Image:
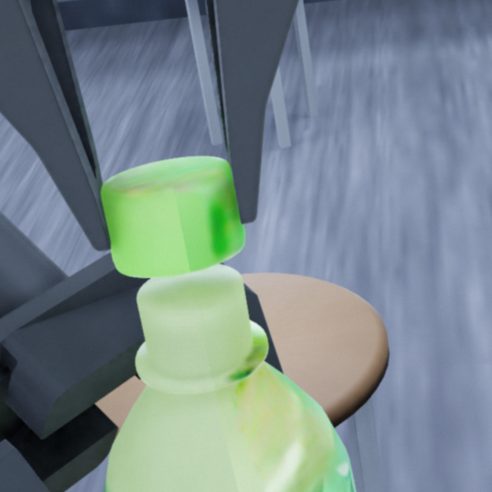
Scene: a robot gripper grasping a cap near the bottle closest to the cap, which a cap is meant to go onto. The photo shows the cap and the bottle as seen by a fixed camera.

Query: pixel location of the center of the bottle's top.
(189, 288)

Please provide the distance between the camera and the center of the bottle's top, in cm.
27.5 cm

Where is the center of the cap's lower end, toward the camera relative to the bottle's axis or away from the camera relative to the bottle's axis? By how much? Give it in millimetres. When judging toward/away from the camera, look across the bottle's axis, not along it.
Away, 3.7 mm

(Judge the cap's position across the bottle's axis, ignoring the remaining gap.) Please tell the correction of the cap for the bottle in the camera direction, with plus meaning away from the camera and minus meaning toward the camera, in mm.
-3.7 mm

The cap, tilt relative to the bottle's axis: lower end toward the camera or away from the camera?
Toward

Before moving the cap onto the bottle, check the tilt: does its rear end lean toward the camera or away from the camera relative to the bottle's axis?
Away

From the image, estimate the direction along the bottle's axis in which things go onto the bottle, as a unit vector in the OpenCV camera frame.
[0.14, 0.88, 0.46]

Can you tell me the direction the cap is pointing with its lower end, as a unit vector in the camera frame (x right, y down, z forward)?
[0.16, 0.94, 0.30]

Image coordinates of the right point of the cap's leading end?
(246, 240)

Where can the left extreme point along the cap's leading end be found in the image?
(114, 266)

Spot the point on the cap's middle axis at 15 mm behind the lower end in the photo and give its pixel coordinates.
(168, 190)

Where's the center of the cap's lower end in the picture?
(180, 253)

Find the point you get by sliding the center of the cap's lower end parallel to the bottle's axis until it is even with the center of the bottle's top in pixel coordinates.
(186, 281)

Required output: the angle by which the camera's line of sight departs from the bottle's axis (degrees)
61 degrees
